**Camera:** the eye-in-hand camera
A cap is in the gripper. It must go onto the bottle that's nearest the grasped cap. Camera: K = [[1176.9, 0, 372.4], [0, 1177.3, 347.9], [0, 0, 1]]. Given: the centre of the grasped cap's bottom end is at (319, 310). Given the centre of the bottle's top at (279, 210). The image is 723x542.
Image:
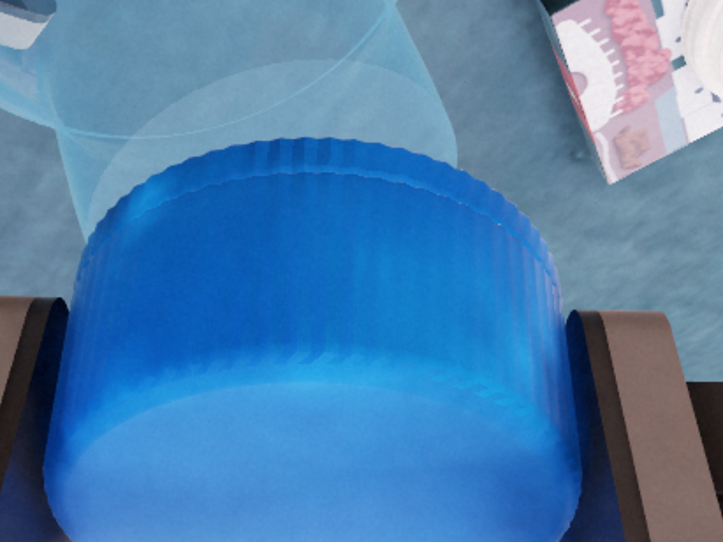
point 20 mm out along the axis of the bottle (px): (347, 393)
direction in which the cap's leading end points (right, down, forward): [-0.01, -0.80, 0.59]
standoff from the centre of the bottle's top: 0.0100 m
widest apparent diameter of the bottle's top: 386 px
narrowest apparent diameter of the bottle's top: 251 px
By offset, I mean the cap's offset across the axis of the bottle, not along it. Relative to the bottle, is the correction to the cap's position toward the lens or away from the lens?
Toward the lens
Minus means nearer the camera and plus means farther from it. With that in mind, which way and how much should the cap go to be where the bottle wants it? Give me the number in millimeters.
-2.4 mm
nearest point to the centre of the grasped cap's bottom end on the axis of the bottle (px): (311, 296)
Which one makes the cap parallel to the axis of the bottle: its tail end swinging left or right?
right
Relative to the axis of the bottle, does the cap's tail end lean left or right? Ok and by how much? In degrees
17° left
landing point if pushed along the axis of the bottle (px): (287, 225)
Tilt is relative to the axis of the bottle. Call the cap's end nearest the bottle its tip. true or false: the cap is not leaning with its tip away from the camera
false
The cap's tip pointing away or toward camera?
away
